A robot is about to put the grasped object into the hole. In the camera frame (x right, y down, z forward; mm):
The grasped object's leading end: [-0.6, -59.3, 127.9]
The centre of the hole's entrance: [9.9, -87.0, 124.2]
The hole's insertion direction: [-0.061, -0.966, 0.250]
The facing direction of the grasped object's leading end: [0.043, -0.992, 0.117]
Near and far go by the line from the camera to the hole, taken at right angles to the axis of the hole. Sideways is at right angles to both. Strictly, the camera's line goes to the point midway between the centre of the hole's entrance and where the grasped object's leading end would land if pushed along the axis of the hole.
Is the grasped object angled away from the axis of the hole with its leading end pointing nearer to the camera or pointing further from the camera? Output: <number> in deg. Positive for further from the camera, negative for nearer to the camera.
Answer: -7

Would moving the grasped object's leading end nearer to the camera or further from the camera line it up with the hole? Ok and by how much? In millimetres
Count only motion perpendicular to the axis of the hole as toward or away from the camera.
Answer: 9 mm nearer

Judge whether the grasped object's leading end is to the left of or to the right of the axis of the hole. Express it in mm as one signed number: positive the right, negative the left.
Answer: -13

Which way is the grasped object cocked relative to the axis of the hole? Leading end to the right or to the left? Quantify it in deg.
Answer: 7 degrees right
